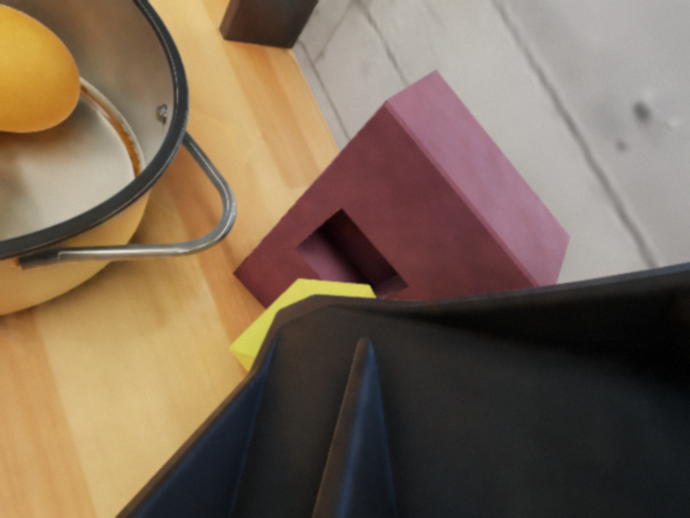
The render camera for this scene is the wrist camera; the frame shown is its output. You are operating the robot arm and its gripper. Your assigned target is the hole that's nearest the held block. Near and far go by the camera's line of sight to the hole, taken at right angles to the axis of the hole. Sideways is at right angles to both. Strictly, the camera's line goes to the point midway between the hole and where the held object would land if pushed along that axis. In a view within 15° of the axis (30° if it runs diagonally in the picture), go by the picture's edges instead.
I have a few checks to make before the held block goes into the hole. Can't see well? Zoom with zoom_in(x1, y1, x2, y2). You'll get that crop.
zoom_in(240, 60, 600, 420)
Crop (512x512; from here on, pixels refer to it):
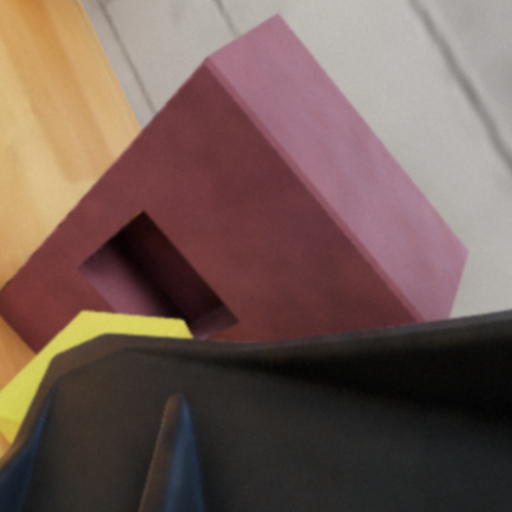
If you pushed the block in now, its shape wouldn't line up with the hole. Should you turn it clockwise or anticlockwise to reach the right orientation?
Turn it anticlockwise.
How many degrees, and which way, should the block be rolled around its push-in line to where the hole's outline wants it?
24° counterclockwise.
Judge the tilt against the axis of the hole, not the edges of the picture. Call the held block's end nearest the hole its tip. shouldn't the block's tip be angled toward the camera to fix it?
no
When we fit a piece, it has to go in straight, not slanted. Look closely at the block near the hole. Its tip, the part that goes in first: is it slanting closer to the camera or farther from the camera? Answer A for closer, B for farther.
A
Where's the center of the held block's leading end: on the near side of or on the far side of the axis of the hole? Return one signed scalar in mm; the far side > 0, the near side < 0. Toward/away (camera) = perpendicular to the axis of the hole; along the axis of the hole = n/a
-8
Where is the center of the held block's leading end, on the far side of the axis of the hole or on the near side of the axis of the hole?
Near side
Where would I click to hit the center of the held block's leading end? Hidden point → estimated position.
x=160, y=369
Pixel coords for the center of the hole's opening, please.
x=151, y=292
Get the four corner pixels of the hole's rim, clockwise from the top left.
x=77, y=268, x=142, y=208, x=240, y=322, x=159, y=360
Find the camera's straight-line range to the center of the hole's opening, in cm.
12.9 cm
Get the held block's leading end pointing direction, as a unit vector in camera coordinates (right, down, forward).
[0.58, -0.61, 0.54]
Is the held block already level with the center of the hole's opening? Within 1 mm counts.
No
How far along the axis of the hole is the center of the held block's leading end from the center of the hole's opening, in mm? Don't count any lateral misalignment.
20 mm
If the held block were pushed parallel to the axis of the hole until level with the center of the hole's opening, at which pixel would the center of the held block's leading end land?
x=206, y=311
